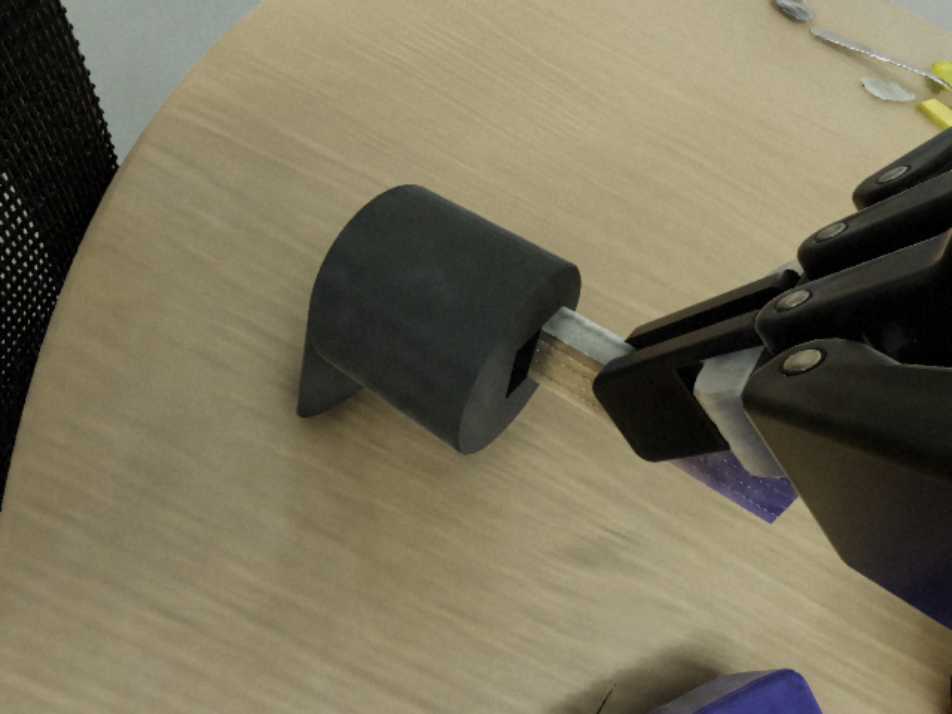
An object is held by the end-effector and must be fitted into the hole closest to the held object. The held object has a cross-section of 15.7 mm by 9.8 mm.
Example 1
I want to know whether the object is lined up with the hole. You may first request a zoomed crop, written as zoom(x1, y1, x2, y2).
zoom(420, 200, 660, 440)
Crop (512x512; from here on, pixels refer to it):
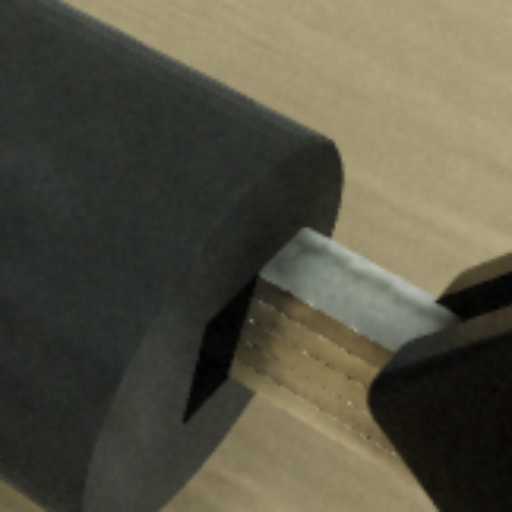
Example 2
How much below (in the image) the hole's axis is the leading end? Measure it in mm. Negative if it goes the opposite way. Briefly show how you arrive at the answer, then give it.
Leading end at [263, 300], hole at [221, 348]
Gap along the axis ≈ 2.7 mm
Pushed straight in, it lands at [243, 288]
Its miss has a component of 62.4 px toward the top of the picture
Scale that way ≈ 9.07 px/mm
Offset = 62.4 / 9.07 = 6.9 mm
Answer: -6.9
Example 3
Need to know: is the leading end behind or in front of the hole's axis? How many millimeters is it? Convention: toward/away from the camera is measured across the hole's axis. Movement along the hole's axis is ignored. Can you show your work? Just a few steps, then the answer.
Leading end at [263, 300], hole at [221, 348]
Gap along the axis ≈ 2.7 mm
Pushed straight in, it lands at [243, 288]
Its miss has a component of 12.3 px toward the viewer
Scale that way ≈ 2.47 px/mm
Offset = 12.3 / 2.47 = 5.0 mm
Answer: in front, 5.0 mm
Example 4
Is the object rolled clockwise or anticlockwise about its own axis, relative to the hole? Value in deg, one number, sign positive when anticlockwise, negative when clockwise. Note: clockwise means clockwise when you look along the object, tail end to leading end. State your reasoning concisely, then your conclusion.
Across its leading end, its midline runs from [249, 351] to [279, 246]
Matched to the hole, that would run from [250, 350] to [278, 247]
So it's rolled about 1° clockwise
Answer: -1
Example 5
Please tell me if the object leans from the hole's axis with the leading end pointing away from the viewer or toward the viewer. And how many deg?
0°
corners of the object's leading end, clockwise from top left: [255, 269], [303, 224], [271, 328], [226, 374]
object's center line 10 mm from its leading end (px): [343, 347]
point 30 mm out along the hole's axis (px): [459, 491]
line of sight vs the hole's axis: 74°
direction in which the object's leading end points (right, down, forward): [-0.80, -0.49, 0.34]
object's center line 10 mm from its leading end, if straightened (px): [343, 346]
